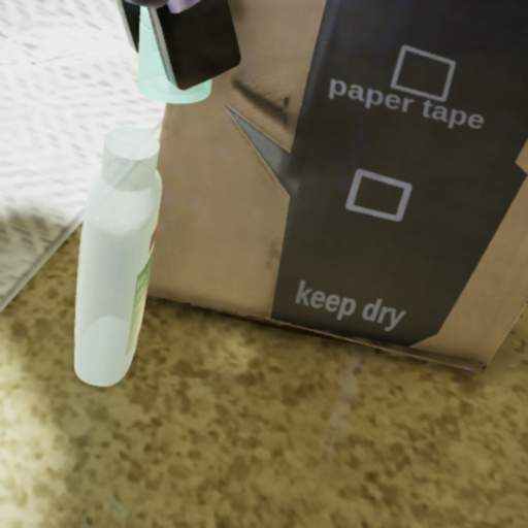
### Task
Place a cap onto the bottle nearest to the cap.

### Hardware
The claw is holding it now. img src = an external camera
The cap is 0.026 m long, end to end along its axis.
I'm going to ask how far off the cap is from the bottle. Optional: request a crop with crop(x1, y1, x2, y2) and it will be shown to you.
crop(60, 30, 260, 230)
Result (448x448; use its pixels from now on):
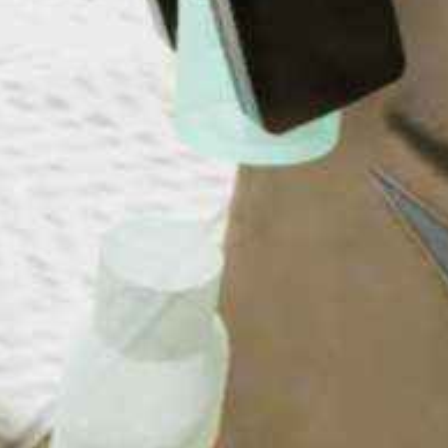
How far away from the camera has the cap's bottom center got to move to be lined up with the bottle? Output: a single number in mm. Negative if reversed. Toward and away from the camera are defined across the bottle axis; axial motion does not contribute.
-2.3
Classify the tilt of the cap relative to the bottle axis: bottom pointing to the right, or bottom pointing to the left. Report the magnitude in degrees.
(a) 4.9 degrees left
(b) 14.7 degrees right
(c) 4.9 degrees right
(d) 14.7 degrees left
c
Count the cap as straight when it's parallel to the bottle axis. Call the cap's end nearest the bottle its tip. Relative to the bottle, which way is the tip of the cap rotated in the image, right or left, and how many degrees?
Right, 4.9 degrees
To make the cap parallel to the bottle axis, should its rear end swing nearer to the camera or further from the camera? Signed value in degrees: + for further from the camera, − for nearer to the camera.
-10.5
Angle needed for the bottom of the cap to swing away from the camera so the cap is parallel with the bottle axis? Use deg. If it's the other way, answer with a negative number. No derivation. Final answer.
10.5
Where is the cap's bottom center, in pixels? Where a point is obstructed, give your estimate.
(256, 133)
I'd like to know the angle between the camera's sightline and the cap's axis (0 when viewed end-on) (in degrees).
67.6 degrees
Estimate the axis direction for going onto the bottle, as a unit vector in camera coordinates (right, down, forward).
[-0.20, 0.71, 0.67]
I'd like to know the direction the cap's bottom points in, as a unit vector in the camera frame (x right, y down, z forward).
[-0.11, 0.84, 0.54]
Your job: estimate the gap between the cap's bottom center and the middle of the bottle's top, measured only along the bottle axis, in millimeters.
20.7 mm
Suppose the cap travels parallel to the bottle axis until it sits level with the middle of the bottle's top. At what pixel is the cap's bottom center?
(237, 254)
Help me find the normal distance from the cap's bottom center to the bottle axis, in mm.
10.9 mm
